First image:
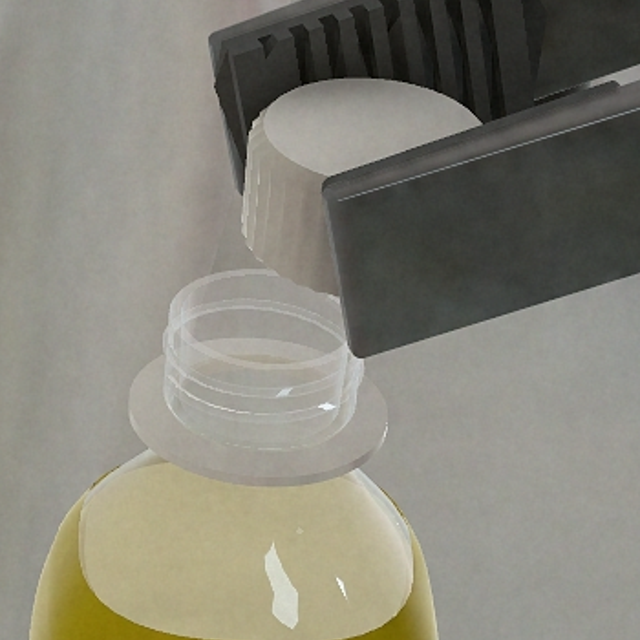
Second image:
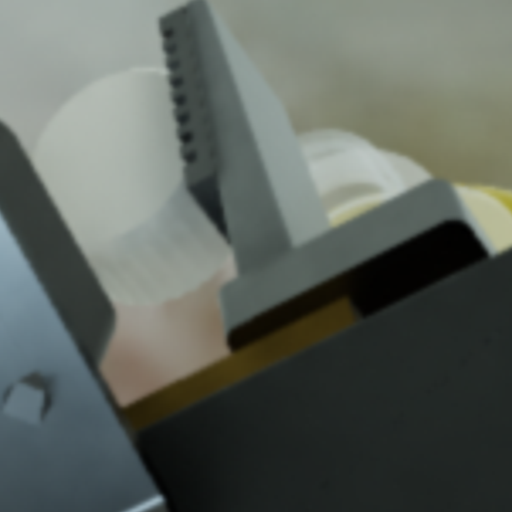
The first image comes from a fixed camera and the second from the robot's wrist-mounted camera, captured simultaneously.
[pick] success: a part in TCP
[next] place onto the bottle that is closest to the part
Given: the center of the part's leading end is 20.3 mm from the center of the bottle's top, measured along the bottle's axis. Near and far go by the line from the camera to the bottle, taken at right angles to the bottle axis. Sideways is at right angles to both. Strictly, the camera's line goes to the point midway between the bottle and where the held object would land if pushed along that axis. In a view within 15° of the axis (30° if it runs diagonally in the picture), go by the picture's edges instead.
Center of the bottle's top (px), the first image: [266, 318]
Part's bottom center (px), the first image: [364, 239]
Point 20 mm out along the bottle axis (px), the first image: [279, 182]
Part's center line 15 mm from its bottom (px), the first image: [374, 132]
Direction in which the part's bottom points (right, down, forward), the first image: [-0.06, 0.85, 0.52]
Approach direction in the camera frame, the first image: [-0.07, 0.85, 0.52]
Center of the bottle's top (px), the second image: [312, 202]
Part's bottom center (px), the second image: [163, 208]
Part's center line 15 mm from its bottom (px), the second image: [111, 153]
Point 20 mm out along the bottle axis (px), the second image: [254, 132]
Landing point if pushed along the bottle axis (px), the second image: [227, 276]
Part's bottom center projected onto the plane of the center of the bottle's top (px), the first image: [349, 379]
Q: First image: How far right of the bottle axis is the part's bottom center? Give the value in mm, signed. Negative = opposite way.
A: 11
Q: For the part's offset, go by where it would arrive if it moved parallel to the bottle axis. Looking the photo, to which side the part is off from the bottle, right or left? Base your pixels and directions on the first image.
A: Right
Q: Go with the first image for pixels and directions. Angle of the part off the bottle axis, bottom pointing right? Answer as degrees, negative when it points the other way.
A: 0
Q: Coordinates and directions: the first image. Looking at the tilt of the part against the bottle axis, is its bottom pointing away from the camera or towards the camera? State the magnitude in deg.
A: 0°
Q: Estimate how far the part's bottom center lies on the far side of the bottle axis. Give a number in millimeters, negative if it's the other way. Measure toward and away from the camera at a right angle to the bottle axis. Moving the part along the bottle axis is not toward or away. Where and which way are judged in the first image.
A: -13
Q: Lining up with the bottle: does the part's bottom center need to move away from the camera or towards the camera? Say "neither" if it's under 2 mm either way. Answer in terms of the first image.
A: Away
